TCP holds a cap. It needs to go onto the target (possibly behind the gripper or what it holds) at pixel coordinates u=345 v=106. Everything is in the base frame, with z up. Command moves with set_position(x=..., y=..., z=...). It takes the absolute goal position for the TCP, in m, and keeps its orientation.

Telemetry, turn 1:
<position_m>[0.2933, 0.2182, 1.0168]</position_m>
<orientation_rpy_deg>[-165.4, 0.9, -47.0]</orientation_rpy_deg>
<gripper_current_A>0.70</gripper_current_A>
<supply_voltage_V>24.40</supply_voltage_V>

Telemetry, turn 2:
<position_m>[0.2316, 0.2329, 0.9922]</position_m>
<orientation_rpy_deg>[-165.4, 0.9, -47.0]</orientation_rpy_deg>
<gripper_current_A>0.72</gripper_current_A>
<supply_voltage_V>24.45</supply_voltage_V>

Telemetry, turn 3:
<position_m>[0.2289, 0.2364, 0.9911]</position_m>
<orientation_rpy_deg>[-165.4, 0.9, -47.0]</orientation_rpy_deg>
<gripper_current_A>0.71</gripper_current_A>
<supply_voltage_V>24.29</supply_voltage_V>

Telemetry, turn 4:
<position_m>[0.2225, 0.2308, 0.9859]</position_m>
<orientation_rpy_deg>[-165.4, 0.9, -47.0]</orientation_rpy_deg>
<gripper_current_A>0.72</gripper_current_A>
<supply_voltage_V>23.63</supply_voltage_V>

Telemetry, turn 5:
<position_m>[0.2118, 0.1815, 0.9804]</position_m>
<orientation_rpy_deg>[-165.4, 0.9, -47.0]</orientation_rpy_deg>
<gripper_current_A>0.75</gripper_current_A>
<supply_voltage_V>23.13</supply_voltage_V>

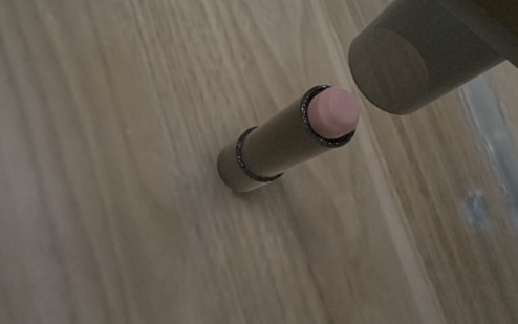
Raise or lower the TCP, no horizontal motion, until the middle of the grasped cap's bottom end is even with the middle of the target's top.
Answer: set_position(x=0.2118, y=0.1815, z=0.9610)
